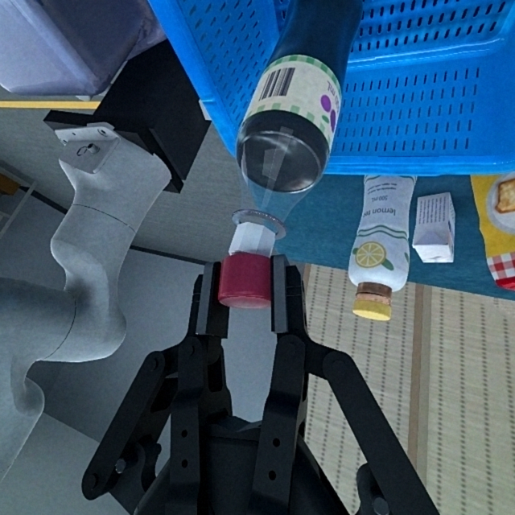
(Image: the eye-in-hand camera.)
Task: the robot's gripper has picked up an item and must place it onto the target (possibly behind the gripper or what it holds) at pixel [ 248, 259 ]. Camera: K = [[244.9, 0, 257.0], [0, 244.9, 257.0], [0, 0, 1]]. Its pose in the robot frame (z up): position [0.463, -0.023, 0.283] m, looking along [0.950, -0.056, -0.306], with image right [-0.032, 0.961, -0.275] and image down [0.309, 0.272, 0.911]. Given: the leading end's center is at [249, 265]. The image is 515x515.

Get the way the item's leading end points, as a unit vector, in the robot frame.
[0.11, -0.23, -0.97]

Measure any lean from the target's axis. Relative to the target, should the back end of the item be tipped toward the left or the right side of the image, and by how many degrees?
Toward the left side, 13 degrees

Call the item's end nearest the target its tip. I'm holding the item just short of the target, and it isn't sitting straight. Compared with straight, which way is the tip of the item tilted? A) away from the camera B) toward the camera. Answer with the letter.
A

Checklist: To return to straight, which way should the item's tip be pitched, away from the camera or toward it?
The tip should be pitched 8° toward the camera.

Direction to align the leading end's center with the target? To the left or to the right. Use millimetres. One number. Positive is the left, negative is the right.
1

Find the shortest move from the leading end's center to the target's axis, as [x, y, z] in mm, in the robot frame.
[6.7, -2.0, 0.0]

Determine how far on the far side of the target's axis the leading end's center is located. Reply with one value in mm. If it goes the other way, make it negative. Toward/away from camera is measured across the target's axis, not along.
-7

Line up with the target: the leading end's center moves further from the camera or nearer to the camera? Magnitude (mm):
further, 7 mm

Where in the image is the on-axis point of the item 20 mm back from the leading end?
[247, 301]

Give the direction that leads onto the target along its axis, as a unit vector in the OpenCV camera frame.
[0.28, -0.91, 0.31]

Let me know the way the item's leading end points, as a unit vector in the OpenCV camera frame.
[0.04, -0.91, 0.42]

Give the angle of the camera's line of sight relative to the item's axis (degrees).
67°

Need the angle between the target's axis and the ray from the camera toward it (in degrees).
73°

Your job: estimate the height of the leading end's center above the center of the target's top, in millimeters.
5 mm

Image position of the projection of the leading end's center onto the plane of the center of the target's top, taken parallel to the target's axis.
[252, 256]
